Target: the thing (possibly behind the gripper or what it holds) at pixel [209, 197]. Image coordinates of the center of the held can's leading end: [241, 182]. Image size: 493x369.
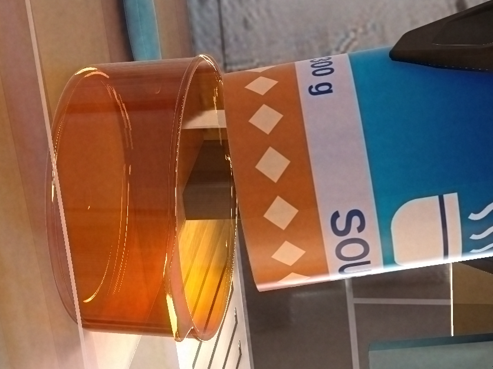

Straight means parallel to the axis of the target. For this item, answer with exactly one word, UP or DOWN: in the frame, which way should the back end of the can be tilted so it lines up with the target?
DOWN
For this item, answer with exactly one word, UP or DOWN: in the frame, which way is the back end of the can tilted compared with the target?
UP
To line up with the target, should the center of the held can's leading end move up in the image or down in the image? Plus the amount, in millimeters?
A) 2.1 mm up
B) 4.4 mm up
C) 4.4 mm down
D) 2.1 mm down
C
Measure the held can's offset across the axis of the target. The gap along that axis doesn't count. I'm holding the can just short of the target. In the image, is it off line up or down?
up
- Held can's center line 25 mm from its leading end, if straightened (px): [325, 182]
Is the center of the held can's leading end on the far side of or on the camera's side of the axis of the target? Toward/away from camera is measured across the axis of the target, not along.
Far side
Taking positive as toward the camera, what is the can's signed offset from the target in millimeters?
-3.3 mm
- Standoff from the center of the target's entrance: 8.9 mm
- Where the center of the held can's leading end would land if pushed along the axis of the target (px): [212, 182]
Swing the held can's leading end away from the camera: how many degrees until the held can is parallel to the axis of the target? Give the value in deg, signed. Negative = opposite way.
7.6
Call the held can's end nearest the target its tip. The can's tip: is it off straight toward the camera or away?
Toward, by 7.6°.
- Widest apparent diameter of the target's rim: 273 px
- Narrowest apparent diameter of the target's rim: 59 px
